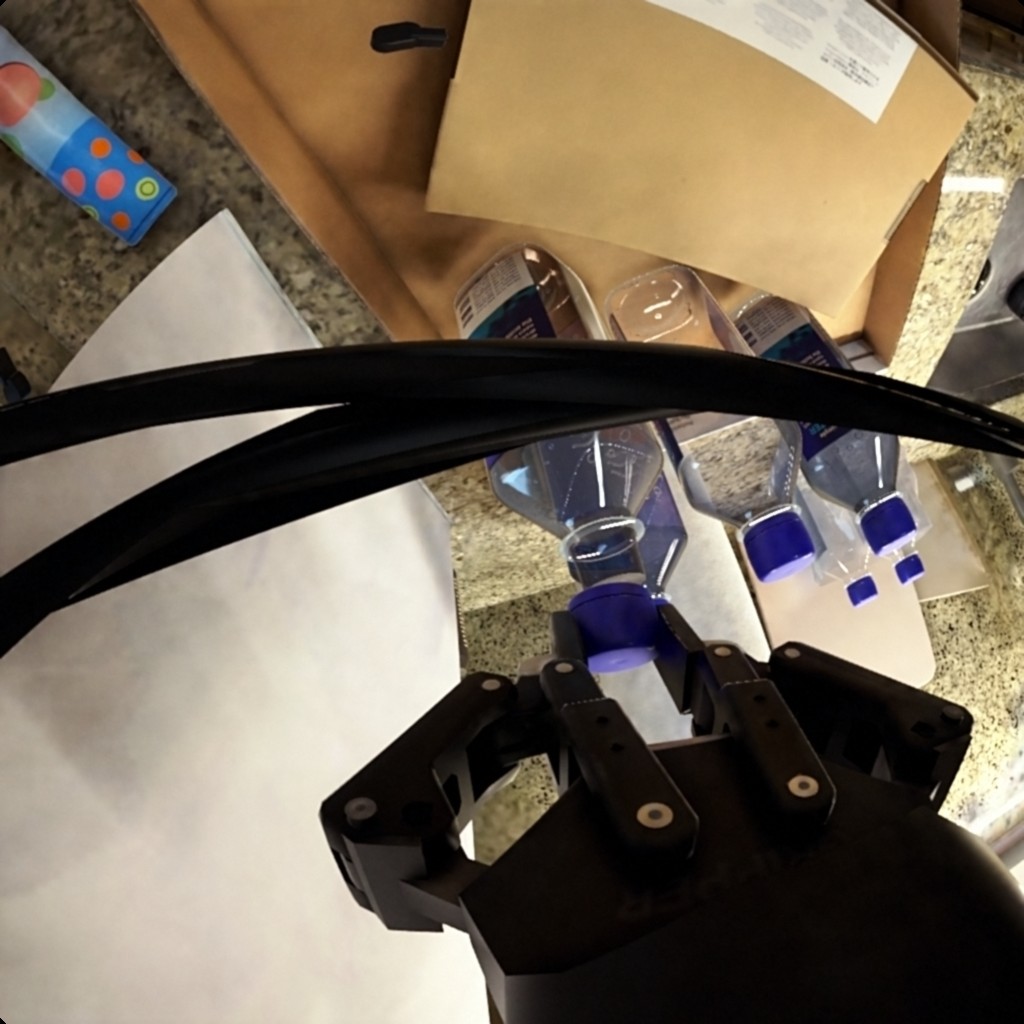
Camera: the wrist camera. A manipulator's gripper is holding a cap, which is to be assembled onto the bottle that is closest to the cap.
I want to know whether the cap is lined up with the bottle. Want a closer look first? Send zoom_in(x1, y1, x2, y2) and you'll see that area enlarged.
zoom_in(520, 540, 670, 690)
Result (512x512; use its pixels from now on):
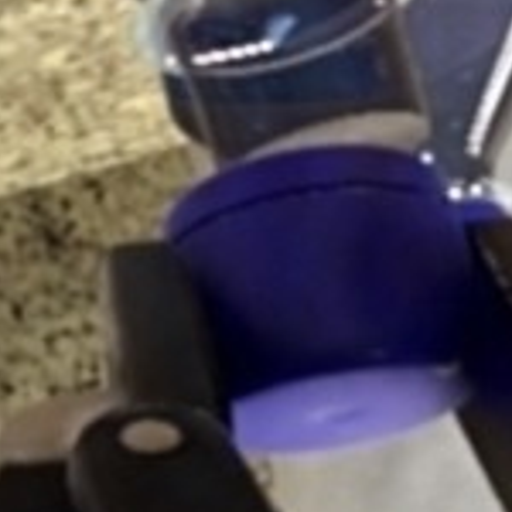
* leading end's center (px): (304, 207)
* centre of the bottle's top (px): (326, 160)
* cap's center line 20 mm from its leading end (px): (333, 396)
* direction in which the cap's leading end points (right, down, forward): [-0.05, -0.82, 0.57]
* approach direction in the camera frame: [-0.19, -0.85, 0.49]
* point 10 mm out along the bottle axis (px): (352, 249)
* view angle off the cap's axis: 67 degrees
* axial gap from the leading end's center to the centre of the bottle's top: 6.0 mm
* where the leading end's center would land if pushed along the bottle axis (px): (288, 151)
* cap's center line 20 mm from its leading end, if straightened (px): (357, 397)
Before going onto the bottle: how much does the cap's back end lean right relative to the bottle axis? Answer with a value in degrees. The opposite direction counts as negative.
-6
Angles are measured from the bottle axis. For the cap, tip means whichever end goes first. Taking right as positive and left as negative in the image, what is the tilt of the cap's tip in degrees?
6°
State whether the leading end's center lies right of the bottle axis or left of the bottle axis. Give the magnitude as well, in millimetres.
left, 3.5 mm
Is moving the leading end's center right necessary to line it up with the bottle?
yes
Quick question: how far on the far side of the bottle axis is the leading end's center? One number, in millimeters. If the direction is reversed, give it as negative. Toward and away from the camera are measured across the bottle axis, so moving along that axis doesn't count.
-6.2
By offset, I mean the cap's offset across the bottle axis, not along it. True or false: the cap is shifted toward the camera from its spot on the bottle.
True
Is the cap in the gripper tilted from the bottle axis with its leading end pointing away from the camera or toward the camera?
away
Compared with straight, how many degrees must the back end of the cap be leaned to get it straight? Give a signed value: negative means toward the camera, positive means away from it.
+7°
